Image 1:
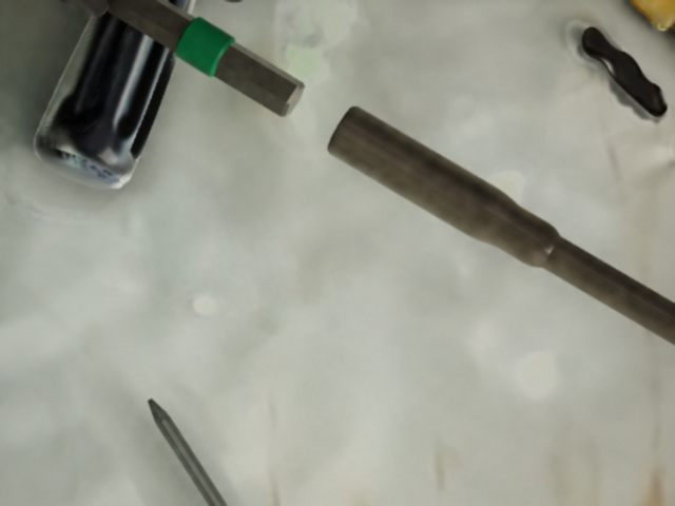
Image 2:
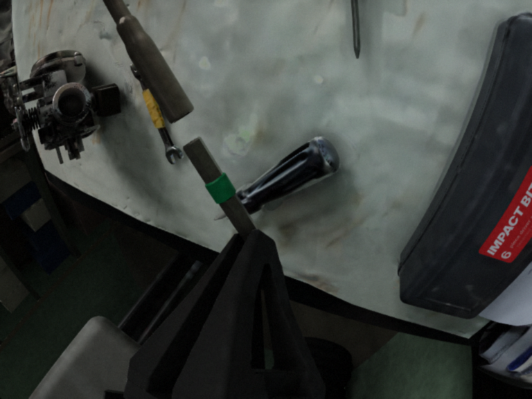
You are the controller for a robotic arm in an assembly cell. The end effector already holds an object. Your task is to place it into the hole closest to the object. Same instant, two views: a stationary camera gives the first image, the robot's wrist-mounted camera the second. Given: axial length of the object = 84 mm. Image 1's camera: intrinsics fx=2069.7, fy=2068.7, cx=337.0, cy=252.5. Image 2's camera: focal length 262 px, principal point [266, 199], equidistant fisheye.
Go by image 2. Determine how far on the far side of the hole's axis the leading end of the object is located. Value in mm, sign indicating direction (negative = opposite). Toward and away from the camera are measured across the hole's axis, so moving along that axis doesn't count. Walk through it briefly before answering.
Image 2: leading end at [191, 141], hole at [182, 116]
Image 1: leading end at [295, 101], hole at [340, 128]
Let g be the gap along the axis, d the offset away from image 2's camera, and s the offset to the right in image 2
s ≈ -2.7 mm
In image 2 it looks 10.5 mm out along the axis: 1.0 g + 0.06 d = 10.5
In image 1 it looks -0.1 mm across the axis (down is positive): -0.48 d + 0.88 s = -0.1
Solving: g = 10.8 mm, d = -4.7 mm
Answer: -4.7

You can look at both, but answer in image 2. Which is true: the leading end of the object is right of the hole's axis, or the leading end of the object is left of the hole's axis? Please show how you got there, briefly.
Leading end at [191, 141], hole at [182, 116]
Gap along the axis ≈ 10.8 mm
Pushed straight in, it lands at [177, 119]
Its miss has a component of 6.5 px left
Scale that way ≈ 2.42 px/mm
Offset = 6.5 / 2.42 = 2.7 mm
Answer: Left
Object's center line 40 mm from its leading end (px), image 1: [143, 9]
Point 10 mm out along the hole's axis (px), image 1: [302, 106]
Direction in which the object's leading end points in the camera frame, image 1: [0.85, 0.52, -0.12]
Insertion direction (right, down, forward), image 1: [0.85, 0.51, -0.13]
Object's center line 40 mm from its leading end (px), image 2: [240, 218]
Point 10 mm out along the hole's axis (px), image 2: [195, 135]
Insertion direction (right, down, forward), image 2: [-0.49, -0.79, -0.36]
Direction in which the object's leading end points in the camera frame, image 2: [-0.48, -0.80, -0.36]
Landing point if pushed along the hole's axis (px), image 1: [337, 126]
